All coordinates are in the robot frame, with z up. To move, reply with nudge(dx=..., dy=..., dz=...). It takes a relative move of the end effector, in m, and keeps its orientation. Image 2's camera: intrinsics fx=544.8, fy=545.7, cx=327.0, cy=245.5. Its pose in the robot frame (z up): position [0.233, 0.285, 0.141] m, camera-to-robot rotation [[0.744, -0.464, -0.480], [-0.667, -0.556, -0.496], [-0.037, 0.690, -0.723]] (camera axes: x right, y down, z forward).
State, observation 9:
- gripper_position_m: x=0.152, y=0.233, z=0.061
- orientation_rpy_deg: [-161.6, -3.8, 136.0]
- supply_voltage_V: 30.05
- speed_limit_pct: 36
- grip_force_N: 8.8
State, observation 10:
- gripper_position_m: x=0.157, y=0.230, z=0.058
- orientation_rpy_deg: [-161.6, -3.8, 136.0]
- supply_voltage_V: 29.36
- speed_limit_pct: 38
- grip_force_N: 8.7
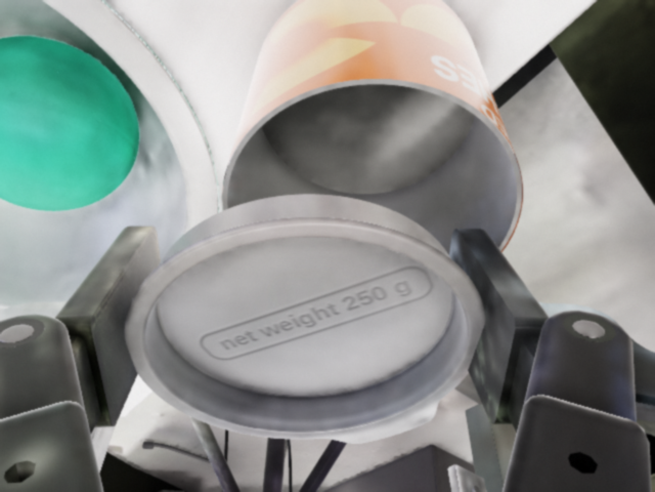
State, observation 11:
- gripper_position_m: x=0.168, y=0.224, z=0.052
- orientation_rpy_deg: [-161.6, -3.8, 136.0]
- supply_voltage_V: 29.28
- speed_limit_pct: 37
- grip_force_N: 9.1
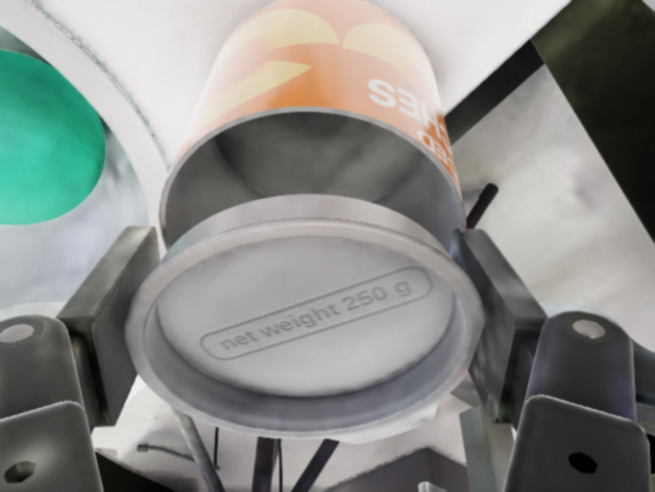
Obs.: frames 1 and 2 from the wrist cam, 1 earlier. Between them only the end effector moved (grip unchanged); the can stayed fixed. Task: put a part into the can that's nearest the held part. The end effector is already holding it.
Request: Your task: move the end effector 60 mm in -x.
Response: nudge(dx=-0.060, dy=0.000, dz=0.000)

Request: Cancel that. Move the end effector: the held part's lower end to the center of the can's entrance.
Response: nudge(dx=0.004, dy=0.004, dz=-0.016)
